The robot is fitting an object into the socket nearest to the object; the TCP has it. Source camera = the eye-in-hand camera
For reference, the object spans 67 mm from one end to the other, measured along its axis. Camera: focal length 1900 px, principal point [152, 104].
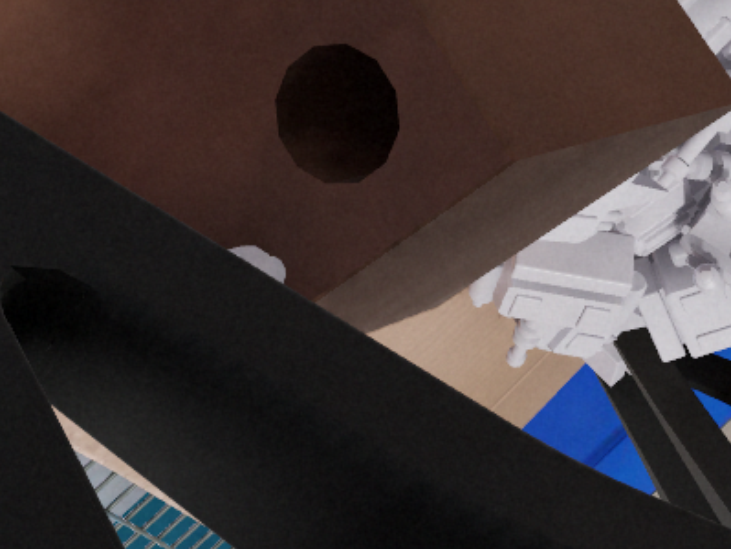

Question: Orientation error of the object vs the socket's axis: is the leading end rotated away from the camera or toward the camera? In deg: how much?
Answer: 1° toward
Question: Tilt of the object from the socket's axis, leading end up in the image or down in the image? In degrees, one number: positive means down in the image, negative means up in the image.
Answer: 0
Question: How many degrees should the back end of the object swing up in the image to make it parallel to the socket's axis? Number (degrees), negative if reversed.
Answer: 0
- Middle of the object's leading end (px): [272, 271]
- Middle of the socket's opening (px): [336, 114]
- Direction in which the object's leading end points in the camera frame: [0.59, -0.09, 0.80]
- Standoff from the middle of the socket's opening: 10.7 mm
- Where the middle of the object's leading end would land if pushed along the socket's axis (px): [350, 248]
